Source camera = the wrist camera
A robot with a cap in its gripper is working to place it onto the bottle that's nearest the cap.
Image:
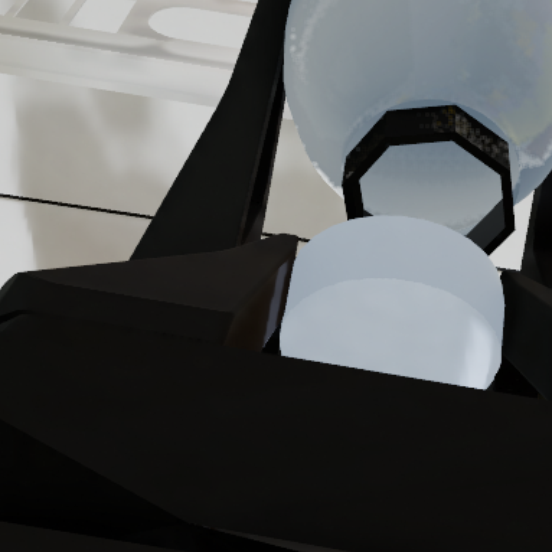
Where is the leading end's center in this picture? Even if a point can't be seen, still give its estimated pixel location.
(395, 289)

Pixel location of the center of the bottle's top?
(428, 208)

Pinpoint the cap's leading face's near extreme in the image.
(400, 214)

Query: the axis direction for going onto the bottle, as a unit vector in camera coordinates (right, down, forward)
[0.08, -0.49, 0.87]

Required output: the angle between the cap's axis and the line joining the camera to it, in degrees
49

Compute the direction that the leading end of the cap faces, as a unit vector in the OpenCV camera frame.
[0.09, -0.68, 0.73]

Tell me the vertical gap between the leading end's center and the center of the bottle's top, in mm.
6

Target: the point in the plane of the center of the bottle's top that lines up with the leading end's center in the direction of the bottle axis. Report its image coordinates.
(398, 264)

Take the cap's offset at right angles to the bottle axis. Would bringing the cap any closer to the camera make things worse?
No

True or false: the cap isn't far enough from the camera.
False

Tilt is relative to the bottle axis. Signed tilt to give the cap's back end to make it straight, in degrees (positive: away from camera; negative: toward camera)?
-14°

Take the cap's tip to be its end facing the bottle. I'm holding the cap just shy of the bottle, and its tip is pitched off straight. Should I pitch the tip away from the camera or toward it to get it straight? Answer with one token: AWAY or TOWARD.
AWAY
